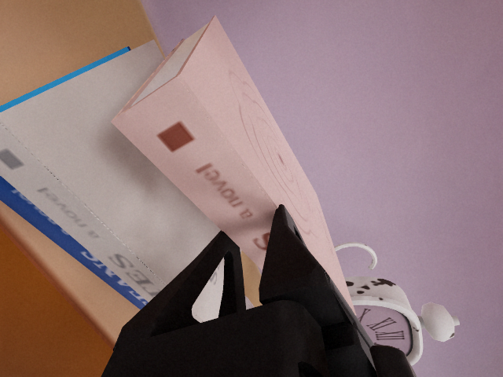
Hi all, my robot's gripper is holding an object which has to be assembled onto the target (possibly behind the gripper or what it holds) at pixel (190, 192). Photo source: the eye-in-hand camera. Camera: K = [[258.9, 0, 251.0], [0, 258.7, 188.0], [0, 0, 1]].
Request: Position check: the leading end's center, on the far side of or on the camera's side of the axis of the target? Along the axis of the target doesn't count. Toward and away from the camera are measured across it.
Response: far side

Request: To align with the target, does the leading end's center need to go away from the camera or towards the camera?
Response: towards

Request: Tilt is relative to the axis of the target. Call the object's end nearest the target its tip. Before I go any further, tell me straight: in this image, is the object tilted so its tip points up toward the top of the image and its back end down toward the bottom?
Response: No

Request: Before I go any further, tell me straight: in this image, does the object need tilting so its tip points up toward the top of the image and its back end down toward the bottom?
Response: Yes

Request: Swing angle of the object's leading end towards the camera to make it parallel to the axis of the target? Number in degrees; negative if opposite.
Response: 0

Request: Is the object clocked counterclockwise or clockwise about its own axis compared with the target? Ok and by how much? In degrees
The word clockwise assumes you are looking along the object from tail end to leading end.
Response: counterclockwise, 4°

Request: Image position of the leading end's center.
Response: (251, 186)

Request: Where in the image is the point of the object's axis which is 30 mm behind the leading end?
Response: (281, 172)

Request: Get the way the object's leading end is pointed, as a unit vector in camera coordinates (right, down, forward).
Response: [-0.86, 0.40, 0.31]

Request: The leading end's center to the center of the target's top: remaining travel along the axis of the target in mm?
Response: 55.0 mm

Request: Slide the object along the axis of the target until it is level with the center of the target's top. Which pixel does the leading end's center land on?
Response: (198, 198)

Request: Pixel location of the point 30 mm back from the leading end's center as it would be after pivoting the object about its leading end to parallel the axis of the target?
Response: (283, 178)
